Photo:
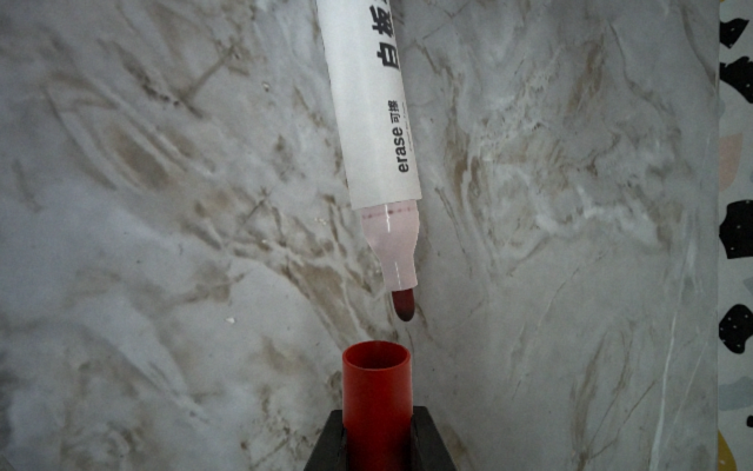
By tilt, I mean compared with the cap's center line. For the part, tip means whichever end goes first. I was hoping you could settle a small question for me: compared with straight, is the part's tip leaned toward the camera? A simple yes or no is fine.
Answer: Yes

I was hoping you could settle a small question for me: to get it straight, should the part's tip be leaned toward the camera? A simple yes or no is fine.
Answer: No

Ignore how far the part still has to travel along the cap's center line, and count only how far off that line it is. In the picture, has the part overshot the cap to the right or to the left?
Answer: It has overshot to the right.

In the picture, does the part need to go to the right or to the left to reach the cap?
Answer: It needs to go to the left.

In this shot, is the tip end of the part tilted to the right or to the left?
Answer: It's tilted to the right.
